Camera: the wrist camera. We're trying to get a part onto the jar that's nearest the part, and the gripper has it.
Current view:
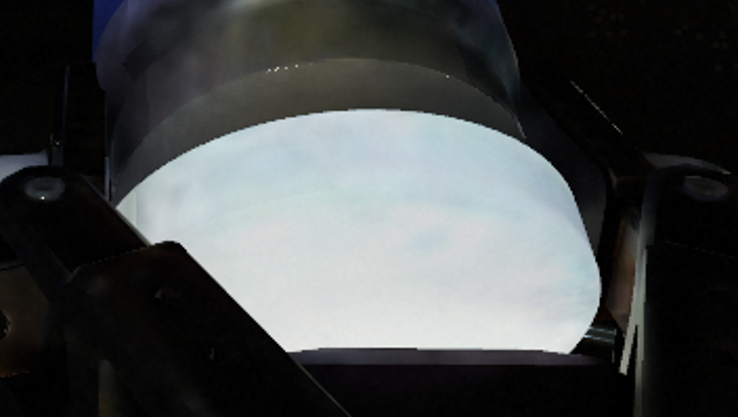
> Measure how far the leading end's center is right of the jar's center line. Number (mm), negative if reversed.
0.1

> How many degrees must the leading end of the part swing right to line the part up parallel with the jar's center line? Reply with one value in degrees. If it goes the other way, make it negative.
-1

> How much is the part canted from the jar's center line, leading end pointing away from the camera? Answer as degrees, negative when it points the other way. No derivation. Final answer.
-3

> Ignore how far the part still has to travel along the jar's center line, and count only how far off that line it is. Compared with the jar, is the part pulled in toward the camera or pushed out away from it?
Pushed out
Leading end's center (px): (329, 259)
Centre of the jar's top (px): (319, 209)
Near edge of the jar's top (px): (290, 65)
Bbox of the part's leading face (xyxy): [95, 108, 576, 368]
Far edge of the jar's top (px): (340, 321)
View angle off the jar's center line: 53°
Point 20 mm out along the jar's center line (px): (344, 338)
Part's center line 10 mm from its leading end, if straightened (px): (341, 323)
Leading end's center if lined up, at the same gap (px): (325, 239)
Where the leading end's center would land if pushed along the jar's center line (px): (323, 229)
